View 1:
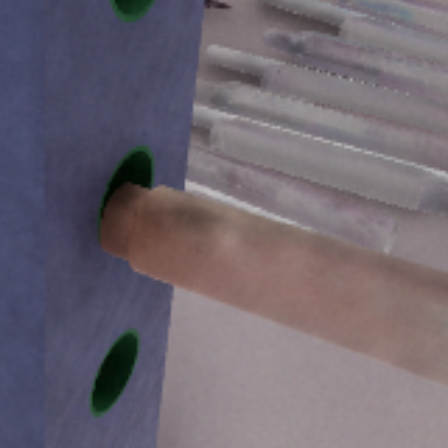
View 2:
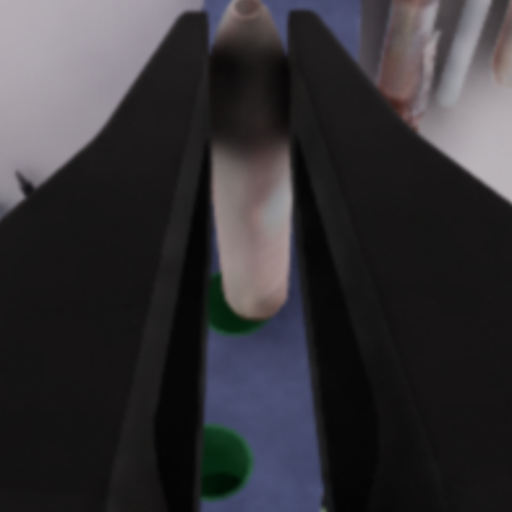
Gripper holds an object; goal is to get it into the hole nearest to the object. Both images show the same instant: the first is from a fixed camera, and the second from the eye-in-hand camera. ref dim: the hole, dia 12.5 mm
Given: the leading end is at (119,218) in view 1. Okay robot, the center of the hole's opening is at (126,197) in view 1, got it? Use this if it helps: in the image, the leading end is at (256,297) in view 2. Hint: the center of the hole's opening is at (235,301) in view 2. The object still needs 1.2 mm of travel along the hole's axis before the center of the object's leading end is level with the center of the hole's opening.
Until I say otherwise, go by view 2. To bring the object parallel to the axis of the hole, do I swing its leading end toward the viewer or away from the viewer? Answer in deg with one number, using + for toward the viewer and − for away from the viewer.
+4
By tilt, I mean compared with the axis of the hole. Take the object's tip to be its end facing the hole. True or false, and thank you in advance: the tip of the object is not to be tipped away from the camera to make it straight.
True
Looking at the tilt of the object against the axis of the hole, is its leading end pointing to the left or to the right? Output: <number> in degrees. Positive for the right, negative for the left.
0
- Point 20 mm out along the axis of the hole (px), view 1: (275,254)
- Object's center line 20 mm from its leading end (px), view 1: (271,269)
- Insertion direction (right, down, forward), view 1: [-0.81, -0.32, 0.48]
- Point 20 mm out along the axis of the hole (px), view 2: (231,251)
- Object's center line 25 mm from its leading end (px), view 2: (254,242)
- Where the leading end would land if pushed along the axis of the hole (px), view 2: (256,300)
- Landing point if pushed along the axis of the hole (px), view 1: (111,215)
